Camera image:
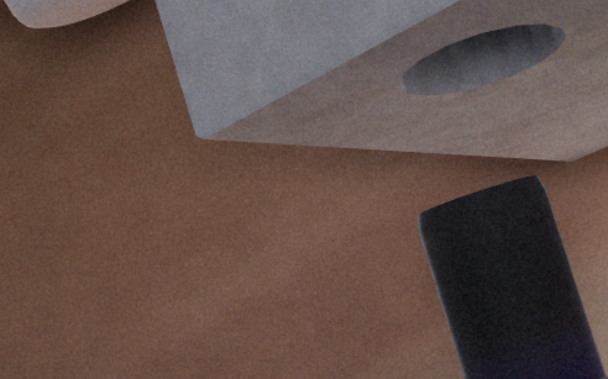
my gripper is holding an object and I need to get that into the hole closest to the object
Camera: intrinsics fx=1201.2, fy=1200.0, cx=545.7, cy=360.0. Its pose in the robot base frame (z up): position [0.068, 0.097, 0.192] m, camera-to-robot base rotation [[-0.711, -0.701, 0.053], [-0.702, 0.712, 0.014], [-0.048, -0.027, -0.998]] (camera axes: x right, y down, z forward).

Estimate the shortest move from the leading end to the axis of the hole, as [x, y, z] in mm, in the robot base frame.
[-2.2, -4.1, -0.3]
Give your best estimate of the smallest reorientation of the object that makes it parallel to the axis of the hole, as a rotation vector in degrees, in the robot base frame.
[3, 6, -1]
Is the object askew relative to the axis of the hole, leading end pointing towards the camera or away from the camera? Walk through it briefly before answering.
If it were straight, the object would be seen about 79° from end-on
It's seen about 86° from end-on
Its rear end leans 86 - 79 = 7° away from the camera, so its leading end points towards the camera
Answer: towards
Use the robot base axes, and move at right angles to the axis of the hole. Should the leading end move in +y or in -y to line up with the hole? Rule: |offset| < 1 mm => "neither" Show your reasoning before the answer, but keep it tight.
Move right ≈ 4.7 mm, along [-0.47, -0.88, -0.03]
Move away from the camera ≈ 0.1 mm, along [0.02, 0.03, -1.00]
y: 4.7 × -0.88 + 0.1 × 0.03 = -4.1 mm
Answer: -y
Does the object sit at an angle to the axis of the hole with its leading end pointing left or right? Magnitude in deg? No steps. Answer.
1 degree left
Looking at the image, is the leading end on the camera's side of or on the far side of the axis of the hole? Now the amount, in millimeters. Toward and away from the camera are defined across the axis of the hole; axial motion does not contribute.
0.1 mm to the camera's side
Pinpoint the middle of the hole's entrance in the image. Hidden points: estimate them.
[482, 61]
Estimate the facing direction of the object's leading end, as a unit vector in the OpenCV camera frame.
[-0.32, -0.95, -0.08]
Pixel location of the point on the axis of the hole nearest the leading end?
[520, 182]
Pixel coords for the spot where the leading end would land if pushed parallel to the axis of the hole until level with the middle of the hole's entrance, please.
[439, 74]
